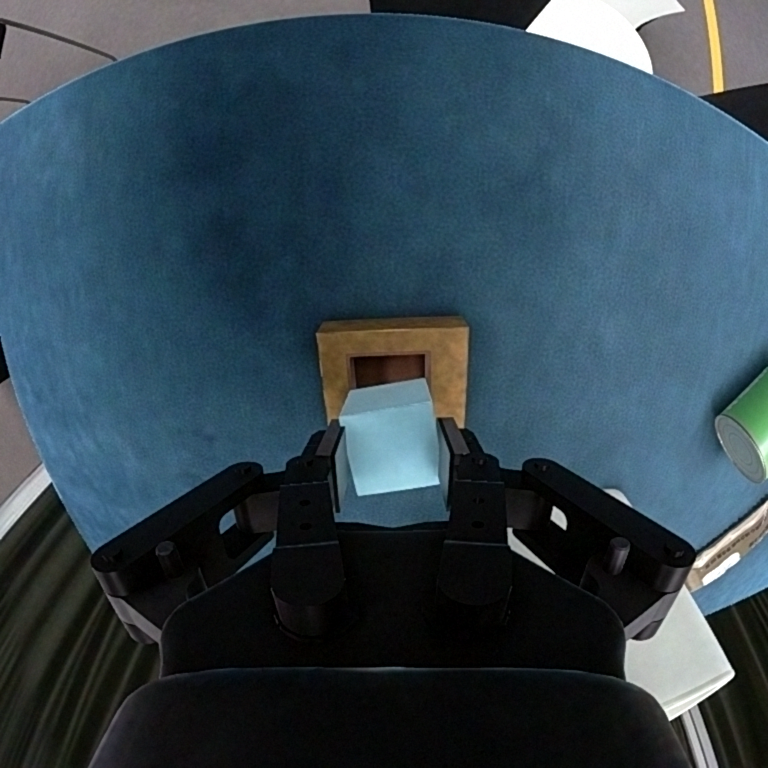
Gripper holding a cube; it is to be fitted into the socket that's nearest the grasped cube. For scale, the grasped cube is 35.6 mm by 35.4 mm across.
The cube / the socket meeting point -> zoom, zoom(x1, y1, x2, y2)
zoom(270, 280, 500, 510)
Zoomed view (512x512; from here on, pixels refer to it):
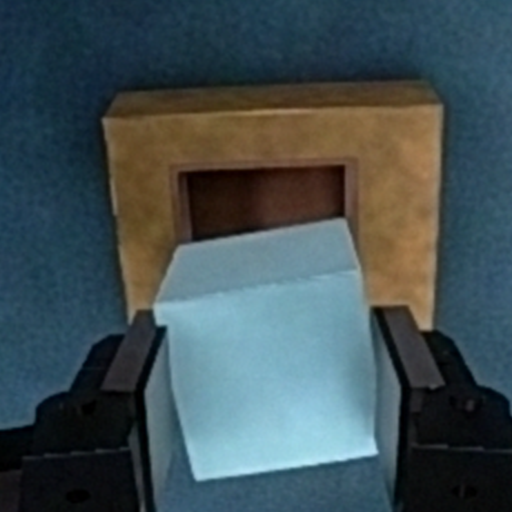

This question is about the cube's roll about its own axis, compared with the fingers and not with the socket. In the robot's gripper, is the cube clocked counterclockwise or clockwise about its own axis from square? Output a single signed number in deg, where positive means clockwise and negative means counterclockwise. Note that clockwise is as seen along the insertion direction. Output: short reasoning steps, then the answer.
Across its leading end, its midline runs from [193, 322] to [357, 296]
Square in the fingers, that would run from [192, 310] to [358, 308]
So it's rolled about 9° counterclockwise
Answer: -9

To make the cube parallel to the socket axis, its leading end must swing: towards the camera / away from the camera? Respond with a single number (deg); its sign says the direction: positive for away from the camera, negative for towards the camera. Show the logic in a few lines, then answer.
Leading end at [275, 310]
30 mm back along its center line: [274, 367]
If it were straight, that would be at [275, 394]
The difference has a component of 24.9 px towards the camera
At about 4.45 px/mm, that's 24.9 / 4.45 = 5.6 mm
Its back end leans asin(5.6 / 30) = 11° that way, so its leading end points away from the camera
Answer: -11

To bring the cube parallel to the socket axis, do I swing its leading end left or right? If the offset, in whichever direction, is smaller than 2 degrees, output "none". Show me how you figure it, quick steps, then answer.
Leading end at [275, 310]
30 mm back along its center line: [274, 367]
If it were straight, that would be at [275, 394]
The difference has a component of 1.8 px left
At about 5.52 px/mm, that's 1.8 / 5.52 = 0.3 mm
Its back end leans asin(0.3 / 30) = 1° that way, so its leading end points right
Answer: none

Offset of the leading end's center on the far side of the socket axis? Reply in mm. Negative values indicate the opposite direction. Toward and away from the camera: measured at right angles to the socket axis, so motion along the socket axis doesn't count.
8.1

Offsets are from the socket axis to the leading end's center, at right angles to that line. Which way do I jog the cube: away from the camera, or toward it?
toward

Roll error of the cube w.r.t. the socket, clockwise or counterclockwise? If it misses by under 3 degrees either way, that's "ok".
counterclockwise

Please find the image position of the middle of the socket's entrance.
[267, 245]

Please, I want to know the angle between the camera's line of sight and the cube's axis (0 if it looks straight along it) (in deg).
20 degrees

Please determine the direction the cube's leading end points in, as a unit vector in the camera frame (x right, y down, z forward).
[0.03, -0.26, 0.97]

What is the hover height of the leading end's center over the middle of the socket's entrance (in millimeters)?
14.6 mm

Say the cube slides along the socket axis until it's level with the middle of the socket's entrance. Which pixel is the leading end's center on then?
[275, 277]

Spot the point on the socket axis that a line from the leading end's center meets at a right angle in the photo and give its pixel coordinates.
[266, 276]

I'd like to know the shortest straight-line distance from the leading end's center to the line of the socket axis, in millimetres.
8.3 mm
